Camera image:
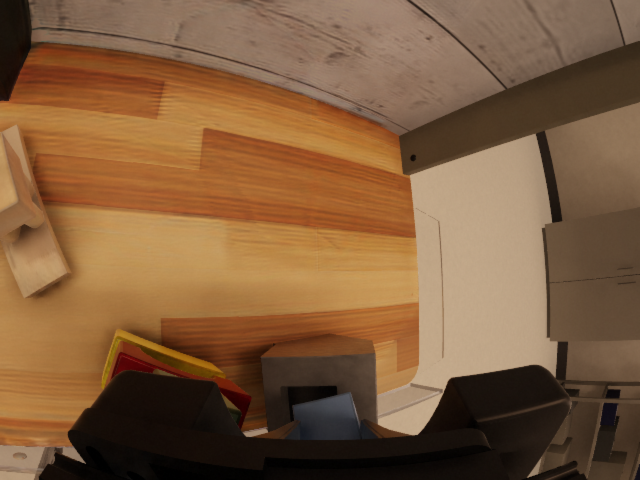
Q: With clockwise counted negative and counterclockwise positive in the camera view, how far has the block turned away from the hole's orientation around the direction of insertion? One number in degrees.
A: +12°
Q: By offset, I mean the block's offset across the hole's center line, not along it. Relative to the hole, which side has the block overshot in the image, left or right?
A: Right
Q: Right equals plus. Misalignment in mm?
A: 11.0 mm
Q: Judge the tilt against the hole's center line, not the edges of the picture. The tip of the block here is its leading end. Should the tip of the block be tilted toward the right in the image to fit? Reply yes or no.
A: yes
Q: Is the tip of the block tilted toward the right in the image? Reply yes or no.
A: no
